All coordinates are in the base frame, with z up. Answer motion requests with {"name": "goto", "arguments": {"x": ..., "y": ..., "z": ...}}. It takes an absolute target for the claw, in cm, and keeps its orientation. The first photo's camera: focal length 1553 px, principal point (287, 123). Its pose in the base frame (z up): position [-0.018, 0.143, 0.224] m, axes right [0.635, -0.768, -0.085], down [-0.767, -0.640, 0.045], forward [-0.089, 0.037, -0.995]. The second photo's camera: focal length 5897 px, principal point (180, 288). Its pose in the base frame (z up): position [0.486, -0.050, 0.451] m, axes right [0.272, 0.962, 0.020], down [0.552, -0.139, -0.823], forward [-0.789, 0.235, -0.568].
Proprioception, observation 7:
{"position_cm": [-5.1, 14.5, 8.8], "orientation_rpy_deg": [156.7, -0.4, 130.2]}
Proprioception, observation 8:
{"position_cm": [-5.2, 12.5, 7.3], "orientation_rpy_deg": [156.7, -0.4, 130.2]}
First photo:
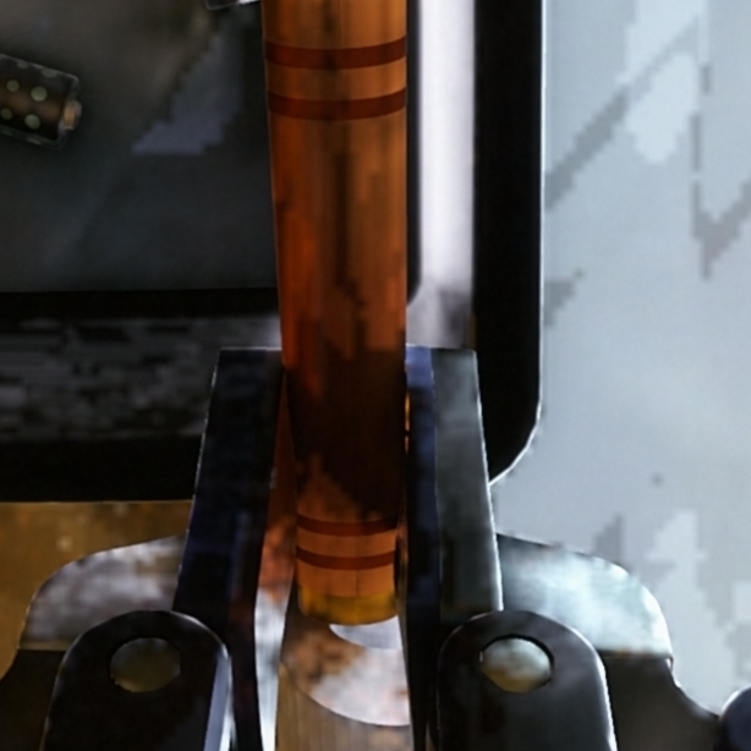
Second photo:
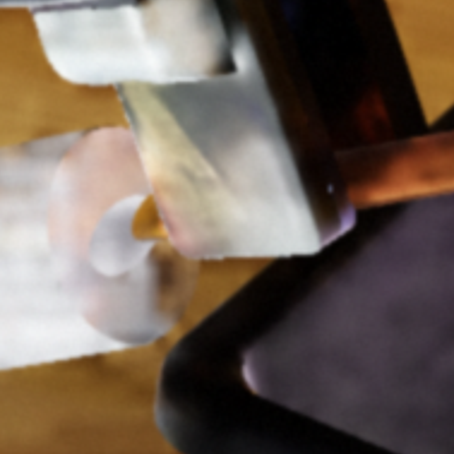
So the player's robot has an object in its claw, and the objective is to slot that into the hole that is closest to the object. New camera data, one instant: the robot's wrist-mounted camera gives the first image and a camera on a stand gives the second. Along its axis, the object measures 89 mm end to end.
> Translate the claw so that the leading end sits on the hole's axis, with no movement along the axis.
{"name": "goto", "arguments": {"x": -4.9, "y": 12.2, "z": 7.3}}

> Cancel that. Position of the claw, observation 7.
[-5.1, 14.5, 8.8]

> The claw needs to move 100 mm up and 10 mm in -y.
{"name": "goto", "arguments": {"x": -5.2, "y": 11.5, "z": 17.3}}
